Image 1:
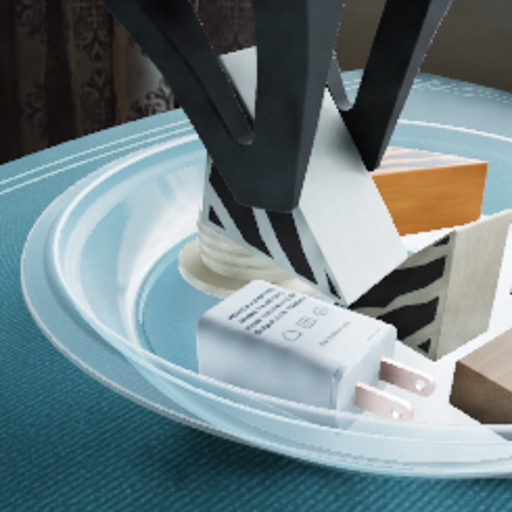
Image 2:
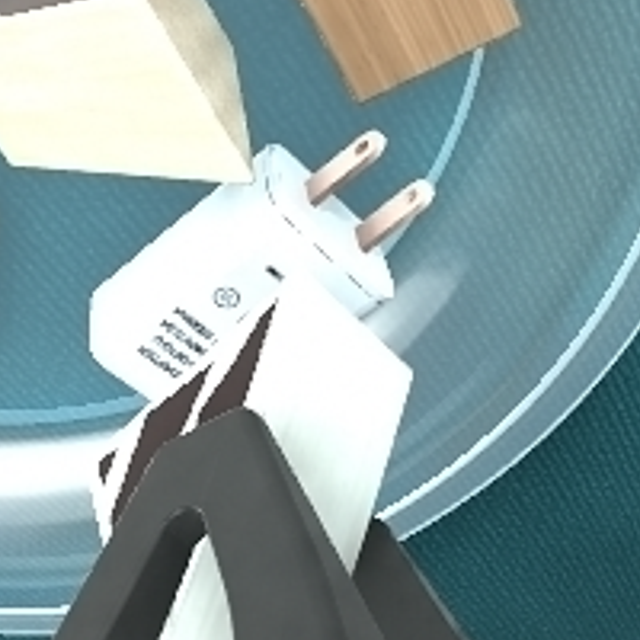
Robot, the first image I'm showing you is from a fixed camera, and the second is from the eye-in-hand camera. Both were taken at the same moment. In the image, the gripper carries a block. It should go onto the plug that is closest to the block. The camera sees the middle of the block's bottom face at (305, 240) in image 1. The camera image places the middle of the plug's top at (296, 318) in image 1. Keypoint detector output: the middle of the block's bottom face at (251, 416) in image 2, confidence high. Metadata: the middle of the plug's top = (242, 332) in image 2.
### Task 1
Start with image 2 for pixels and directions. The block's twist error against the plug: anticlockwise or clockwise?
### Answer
The twist error is clockwise.
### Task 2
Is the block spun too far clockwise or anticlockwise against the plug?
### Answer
clockwise
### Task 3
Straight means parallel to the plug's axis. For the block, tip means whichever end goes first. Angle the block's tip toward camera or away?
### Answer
toward
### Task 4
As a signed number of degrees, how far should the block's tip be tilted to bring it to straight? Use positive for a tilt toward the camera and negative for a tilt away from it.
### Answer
+5°
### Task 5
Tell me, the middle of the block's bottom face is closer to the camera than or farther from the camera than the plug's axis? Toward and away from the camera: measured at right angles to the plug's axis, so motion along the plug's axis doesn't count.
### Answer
Closer
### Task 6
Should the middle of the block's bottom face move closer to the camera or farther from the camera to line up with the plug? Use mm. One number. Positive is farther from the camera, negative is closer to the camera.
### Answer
2
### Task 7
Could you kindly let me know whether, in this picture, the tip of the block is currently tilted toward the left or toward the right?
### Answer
The tip is tilted toward the left.
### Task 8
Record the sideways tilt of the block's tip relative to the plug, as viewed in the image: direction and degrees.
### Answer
Left, 12°
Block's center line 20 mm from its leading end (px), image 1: (320, 166)
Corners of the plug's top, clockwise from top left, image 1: (196, 316), (256, 275), (397, 322), (345, 372)
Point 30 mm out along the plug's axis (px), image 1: (298, 206)
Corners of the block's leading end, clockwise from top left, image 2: (82, 462), (299, 264), (412, 370), (211, 544)
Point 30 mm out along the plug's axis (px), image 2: (256, 468)
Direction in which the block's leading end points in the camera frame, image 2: [-0.29, -0.43, 0.86]
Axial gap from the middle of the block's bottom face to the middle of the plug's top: 21 mm
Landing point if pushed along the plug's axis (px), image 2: (241, 323)
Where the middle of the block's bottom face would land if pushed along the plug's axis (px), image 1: (303, 317)
